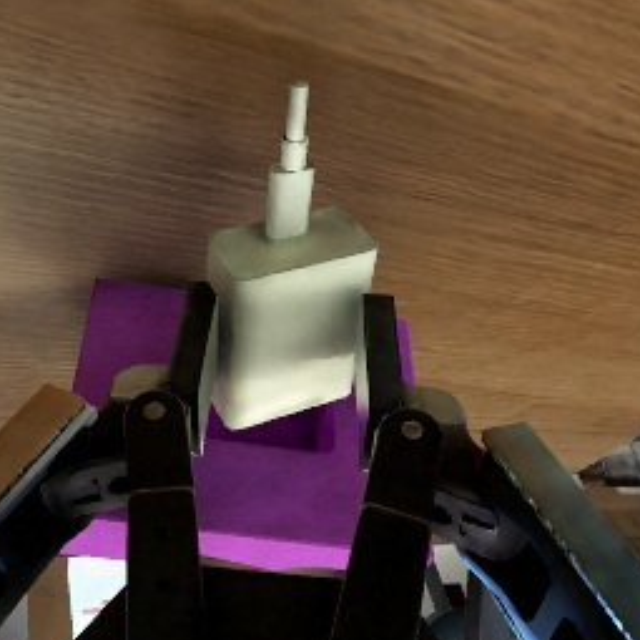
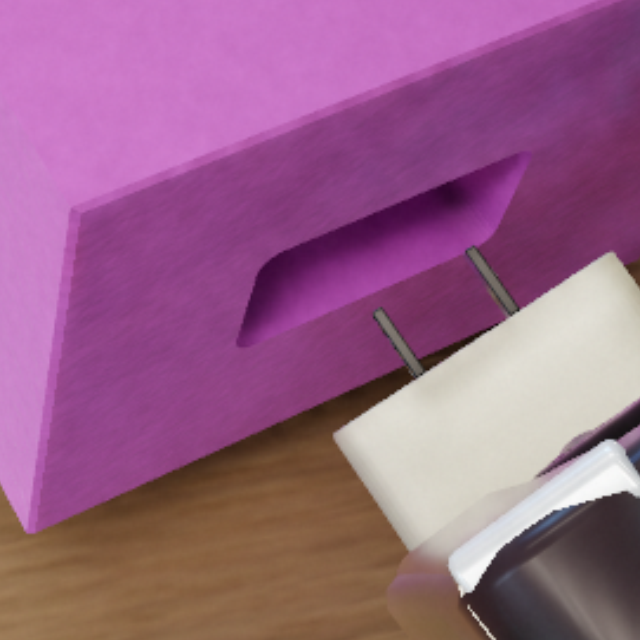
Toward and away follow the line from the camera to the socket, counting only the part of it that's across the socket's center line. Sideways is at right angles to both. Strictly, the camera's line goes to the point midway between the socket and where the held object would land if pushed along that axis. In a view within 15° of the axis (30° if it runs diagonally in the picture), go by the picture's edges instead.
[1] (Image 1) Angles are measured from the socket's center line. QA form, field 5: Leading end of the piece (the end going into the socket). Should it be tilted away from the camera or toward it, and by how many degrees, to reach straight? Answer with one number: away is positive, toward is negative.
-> 11°
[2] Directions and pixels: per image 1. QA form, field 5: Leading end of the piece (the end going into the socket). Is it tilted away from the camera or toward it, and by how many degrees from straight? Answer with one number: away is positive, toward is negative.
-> -11°
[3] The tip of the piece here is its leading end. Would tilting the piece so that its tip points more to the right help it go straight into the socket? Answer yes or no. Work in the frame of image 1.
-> no
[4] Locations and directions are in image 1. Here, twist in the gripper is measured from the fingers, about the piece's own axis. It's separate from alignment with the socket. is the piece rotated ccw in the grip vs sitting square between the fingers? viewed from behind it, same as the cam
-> yes
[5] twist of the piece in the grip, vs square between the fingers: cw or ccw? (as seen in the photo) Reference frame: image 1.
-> ccw
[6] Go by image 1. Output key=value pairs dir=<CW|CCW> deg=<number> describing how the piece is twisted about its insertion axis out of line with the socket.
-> dir=CCW deg=26
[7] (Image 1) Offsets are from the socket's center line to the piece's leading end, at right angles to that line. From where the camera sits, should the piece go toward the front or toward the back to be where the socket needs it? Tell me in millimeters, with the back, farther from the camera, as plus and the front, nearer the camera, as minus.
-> +3 mm
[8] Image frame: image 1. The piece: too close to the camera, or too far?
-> Too close
